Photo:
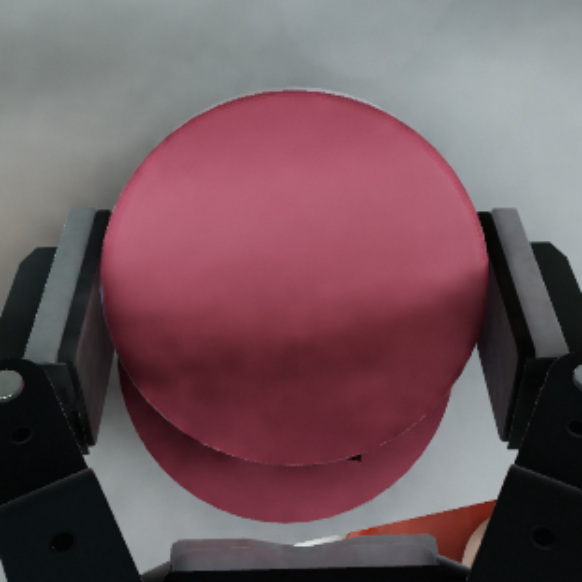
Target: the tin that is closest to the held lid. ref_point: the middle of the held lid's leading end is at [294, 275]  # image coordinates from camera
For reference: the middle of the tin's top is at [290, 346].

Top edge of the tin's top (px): [291, 178]
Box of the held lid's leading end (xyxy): [107, 86, 480, 447]
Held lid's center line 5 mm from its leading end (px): [295, 283]
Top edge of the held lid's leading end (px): [295, 86]
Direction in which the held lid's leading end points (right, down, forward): [-0.02, -0.22, 0.98]
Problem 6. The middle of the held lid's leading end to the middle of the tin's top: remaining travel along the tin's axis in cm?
Can't tell exactly from nearly end-on: probably 1.2 to 2.9 cm. A side view would settle it.
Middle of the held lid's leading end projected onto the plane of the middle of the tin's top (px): [286, 281]
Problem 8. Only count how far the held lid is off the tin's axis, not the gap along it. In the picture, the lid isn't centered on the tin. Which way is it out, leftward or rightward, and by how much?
Leftward, 1 mm
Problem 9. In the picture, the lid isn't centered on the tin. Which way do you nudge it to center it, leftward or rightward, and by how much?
Rightward, 1 mm
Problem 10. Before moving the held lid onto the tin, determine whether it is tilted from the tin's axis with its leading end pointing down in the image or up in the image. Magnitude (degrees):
19.7° up
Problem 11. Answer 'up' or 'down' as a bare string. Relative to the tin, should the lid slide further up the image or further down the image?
down
